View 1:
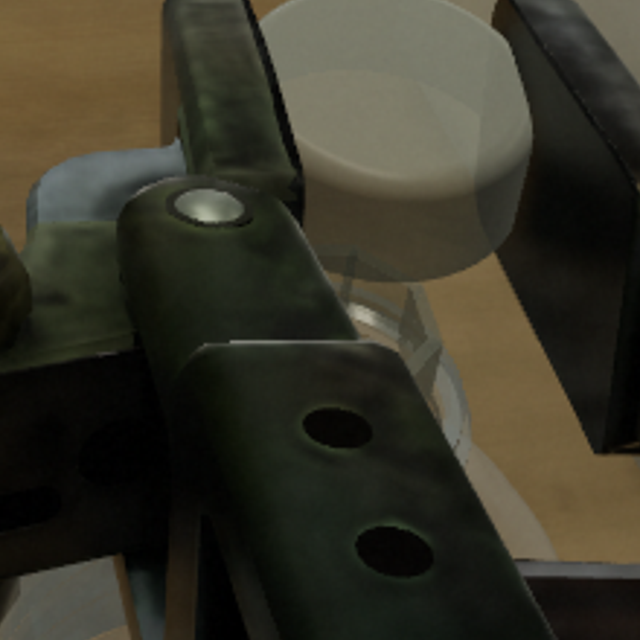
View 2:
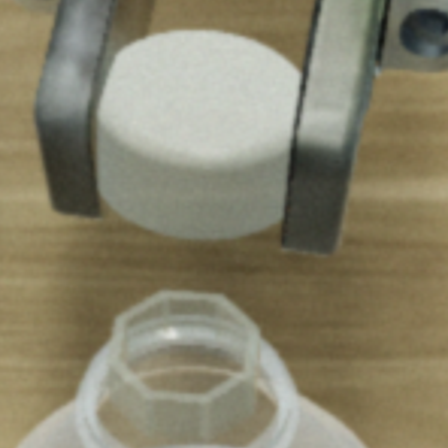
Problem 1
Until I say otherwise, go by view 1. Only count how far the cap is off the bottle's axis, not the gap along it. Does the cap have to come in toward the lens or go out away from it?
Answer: out
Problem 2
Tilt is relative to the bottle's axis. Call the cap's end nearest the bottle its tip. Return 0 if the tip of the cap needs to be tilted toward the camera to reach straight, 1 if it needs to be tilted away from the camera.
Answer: 0
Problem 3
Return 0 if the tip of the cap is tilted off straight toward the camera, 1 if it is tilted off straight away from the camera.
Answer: 1
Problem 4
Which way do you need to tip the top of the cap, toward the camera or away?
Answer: away
